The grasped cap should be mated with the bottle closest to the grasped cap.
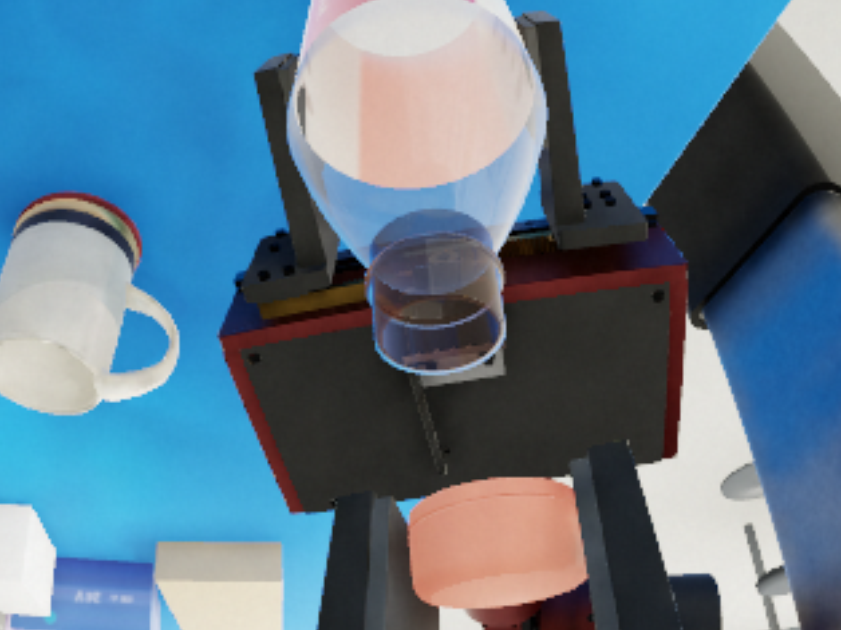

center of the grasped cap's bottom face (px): [493, 507]
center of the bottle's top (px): [440, 337]
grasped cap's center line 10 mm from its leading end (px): [500, 563]
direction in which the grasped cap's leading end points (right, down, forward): [-0.11, -0.91, 0.40]
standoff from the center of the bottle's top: 3.45 cm
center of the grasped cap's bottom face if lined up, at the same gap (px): [460, 502]

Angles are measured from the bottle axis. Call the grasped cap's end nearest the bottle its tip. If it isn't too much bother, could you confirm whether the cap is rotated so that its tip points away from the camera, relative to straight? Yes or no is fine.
No

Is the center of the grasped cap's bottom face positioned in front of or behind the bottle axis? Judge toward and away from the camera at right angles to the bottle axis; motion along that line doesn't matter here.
behind

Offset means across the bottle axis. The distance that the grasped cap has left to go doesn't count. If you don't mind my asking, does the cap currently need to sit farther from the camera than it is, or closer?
closer

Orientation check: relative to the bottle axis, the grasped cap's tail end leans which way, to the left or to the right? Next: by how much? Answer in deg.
left, 1 deg

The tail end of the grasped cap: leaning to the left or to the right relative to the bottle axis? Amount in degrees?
left, 1 deg
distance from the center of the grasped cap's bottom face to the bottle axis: 0.69 cm
